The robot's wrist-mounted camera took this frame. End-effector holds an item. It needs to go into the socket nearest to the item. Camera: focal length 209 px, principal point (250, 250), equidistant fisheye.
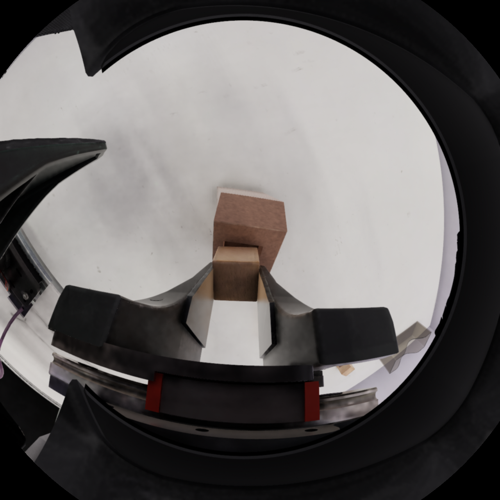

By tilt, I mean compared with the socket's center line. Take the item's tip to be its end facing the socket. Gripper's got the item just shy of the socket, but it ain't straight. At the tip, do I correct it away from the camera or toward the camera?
Toward
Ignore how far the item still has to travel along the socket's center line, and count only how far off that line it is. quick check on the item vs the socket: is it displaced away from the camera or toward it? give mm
toward the camera, 5.2 mm
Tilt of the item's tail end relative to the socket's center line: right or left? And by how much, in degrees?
0°
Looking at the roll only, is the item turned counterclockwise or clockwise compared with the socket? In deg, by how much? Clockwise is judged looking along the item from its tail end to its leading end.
7° counterclockwise
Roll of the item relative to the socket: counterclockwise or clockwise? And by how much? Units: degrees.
7° counterclockwise
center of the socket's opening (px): (241, 255)
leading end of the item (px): (237, 264)
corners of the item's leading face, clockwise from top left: (218, 246), (257, 247), (255, 281), (218, 280)
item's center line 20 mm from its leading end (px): (236, 275)
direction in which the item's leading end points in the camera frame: [-0.01, -0.33, 0.94]
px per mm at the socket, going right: 1.2
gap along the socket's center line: 13.2 mm
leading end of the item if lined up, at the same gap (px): (239, 268)
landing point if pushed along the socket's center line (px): (238, 251)
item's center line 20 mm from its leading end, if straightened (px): (235, 286)
